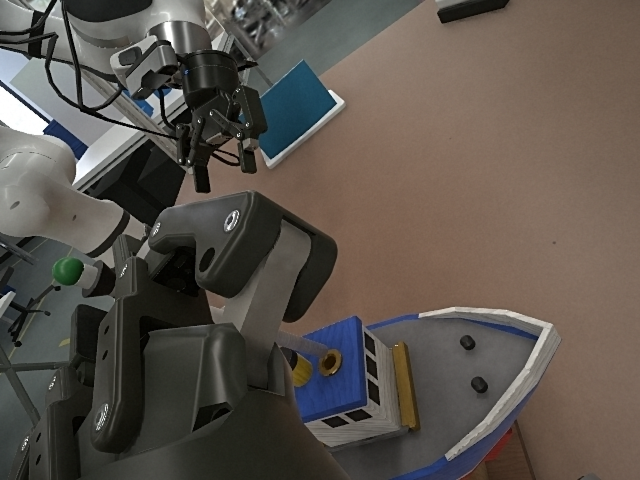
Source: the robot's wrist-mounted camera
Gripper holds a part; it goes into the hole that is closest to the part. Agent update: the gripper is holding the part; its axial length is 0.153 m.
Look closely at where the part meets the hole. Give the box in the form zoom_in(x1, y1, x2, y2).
zoom_in(280, 310, 380, 410)
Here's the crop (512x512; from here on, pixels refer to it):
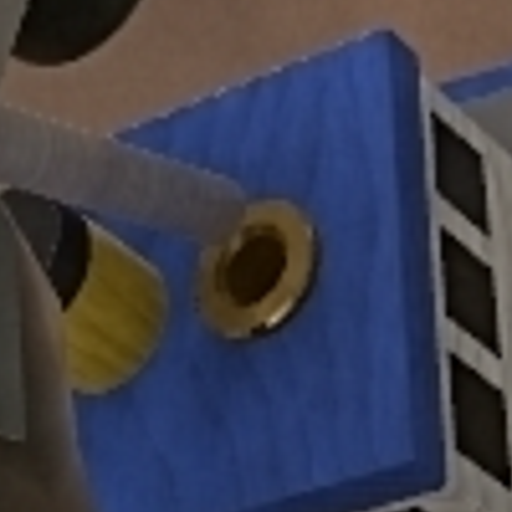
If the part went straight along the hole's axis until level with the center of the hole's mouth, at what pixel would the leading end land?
(245, 227)
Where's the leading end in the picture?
(230, 215)
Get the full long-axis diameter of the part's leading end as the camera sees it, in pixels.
65 px
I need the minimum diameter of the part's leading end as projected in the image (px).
45 px
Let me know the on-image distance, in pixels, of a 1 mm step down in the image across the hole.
8.8
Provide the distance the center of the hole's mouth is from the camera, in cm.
26.5 cm
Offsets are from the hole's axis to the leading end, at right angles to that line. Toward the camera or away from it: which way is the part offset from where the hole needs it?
Away
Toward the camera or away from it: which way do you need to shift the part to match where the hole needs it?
Toward
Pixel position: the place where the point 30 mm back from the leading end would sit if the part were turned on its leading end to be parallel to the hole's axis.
(74, 94)
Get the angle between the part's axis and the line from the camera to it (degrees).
44°
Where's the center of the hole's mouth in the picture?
(251, 265)
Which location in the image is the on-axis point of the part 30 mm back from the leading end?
(48, 158)
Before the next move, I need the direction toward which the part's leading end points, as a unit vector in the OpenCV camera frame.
[0.67, 0.38, 0.64]
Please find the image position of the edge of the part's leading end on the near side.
(249, 229)
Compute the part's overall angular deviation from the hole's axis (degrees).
14°
